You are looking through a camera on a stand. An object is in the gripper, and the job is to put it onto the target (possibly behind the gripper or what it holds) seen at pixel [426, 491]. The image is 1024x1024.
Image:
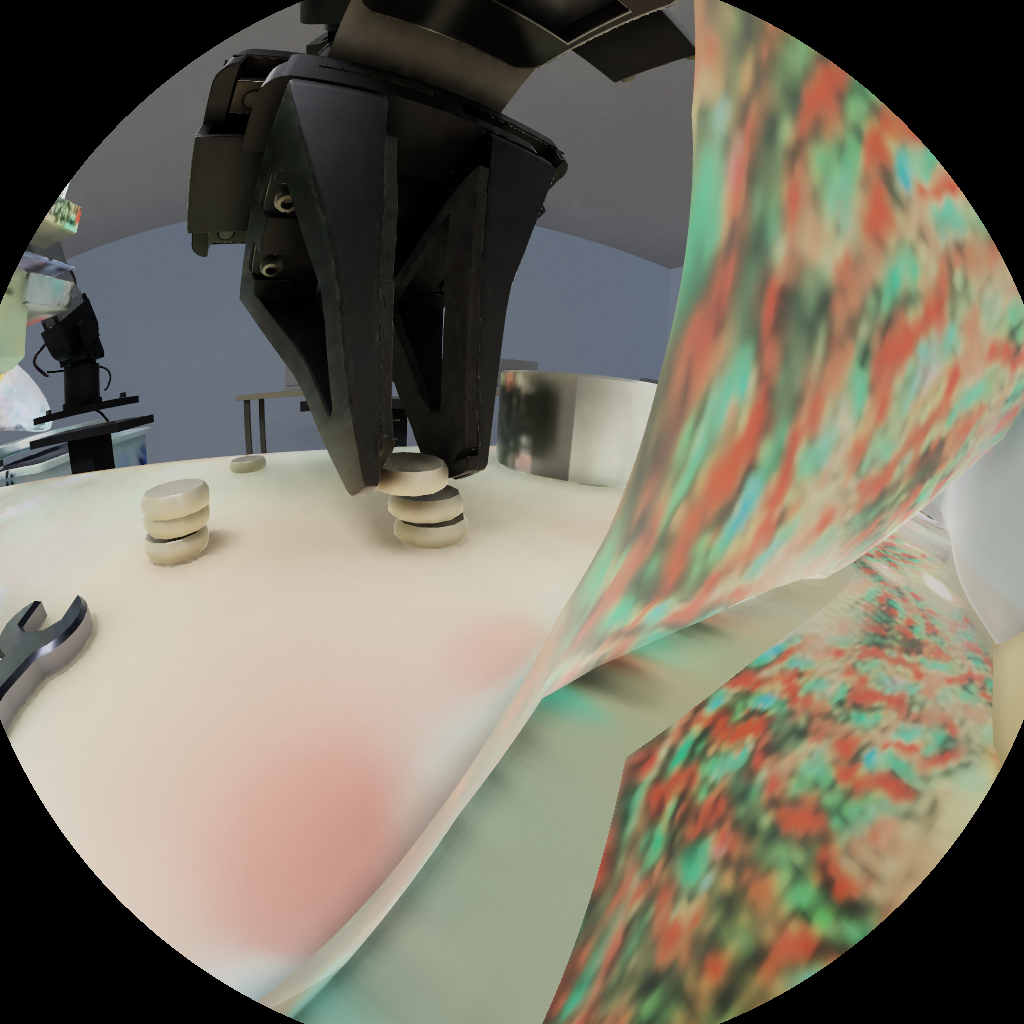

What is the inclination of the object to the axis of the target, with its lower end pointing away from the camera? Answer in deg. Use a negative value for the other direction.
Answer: 4

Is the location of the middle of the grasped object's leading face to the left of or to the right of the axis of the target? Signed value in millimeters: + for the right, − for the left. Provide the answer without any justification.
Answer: -3.7

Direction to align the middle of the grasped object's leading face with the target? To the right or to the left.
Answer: Right

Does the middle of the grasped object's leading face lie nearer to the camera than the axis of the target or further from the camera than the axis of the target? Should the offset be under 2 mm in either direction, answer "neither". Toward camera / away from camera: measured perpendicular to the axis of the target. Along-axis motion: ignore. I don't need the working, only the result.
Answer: Nearer

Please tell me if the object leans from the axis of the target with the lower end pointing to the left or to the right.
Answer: Left

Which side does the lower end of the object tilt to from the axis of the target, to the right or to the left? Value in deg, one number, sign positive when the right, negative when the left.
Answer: -2
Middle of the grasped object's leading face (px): (408, 483)
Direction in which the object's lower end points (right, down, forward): [-0.12, 0.92, 0.38]
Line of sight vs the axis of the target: 74 degrees
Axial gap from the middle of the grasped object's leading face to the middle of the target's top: 2.9 mm
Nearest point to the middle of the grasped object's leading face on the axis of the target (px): (426, 478)
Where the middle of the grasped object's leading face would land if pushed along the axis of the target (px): (408, 496)
